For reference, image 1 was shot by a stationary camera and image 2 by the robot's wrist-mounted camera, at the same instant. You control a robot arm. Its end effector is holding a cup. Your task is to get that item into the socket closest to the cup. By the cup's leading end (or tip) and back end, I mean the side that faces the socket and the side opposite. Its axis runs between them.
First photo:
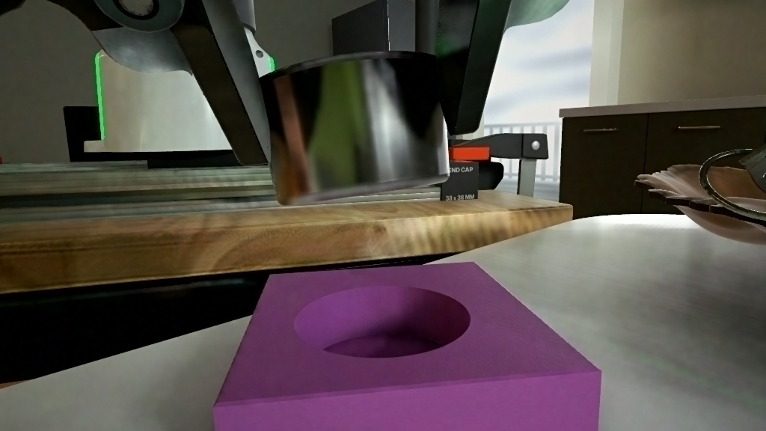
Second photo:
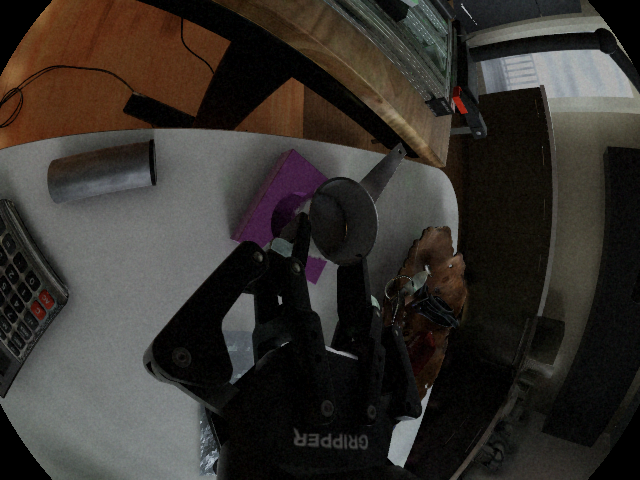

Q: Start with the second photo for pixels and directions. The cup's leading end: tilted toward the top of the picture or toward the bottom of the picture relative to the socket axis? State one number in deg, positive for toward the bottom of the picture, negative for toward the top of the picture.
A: 9
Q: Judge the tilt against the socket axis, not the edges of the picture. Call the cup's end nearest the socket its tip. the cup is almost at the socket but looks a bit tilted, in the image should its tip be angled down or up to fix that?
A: its tip should be angled up.
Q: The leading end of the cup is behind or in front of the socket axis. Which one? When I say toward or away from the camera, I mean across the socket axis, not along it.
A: in front
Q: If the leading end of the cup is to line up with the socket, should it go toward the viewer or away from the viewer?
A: away
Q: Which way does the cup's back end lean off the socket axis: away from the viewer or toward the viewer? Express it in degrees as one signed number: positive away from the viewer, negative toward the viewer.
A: -2
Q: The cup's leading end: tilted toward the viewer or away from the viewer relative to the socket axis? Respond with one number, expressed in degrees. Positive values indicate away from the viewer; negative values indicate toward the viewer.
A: 2
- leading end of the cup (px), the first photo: [364, 194]
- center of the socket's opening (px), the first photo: [382, 314]
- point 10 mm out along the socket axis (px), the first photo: [381, 283]
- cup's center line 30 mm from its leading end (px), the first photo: [348, 86]
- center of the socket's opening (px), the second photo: [299, 223]
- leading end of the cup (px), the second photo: [320, 225]
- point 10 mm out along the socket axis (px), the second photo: [305, 223]
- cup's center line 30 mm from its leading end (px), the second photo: [346, 220]
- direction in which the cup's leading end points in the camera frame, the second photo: [-0.55, 0.04, 0.84]
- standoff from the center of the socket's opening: 37.3 mm
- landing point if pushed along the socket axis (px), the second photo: [294, 222]
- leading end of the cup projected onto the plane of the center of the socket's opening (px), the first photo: [369, 318]
